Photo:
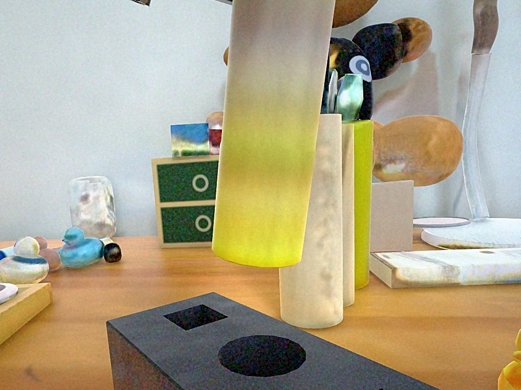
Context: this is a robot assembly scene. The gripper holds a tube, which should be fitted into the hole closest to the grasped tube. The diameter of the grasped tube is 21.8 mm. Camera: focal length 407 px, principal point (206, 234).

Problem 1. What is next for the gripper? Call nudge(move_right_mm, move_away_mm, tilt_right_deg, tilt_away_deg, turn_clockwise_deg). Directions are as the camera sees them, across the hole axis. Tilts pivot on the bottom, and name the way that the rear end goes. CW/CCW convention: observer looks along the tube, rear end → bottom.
nudge(0.1, 0.3, -9, 3, 0)
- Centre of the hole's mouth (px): (261, 353)
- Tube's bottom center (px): (256, 254)
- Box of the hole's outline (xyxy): [217, 335, 305, 377]
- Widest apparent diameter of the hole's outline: 89 px
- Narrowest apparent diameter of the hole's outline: 42 px
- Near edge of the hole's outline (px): (262, 377)
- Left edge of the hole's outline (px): (217, 354)
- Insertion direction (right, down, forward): [0.07, 0.98, 0.18]
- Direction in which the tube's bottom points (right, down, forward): [-0.07, 0.97, 0.24]
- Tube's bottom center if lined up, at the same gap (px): (256, 253)
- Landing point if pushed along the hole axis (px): (260, 354)
